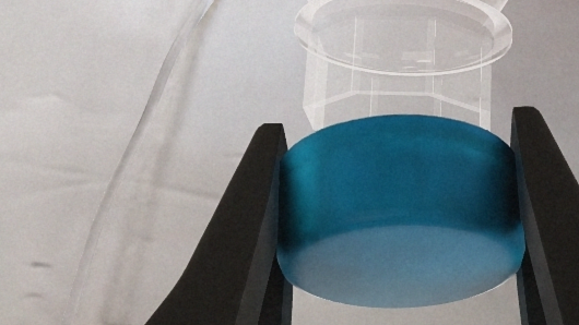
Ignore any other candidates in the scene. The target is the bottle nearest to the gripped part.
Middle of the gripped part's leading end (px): [397, 170]
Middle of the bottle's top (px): [398, 121]
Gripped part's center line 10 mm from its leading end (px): [400, 239]
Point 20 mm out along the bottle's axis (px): [391, 265]
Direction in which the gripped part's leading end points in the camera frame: [-0.02, -0.84, 0.54]
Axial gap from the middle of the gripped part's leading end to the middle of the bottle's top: 0.007 m
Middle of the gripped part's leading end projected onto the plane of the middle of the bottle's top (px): [399, 121]

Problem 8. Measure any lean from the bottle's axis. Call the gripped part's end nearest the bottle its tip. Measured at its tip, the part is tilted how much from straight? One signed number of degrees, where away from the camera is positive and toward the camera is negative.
+11°

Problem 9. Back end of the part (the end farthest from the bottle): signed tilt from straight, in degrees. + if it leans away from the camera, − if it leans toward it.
-11°

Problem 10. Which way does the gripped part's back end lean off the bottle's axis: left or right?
Right

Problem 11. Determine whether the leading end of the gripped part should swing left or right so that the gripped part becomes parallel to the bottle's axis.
Right

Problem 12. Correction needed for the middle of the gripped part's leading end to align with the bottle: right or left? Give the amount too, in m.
0.000 m
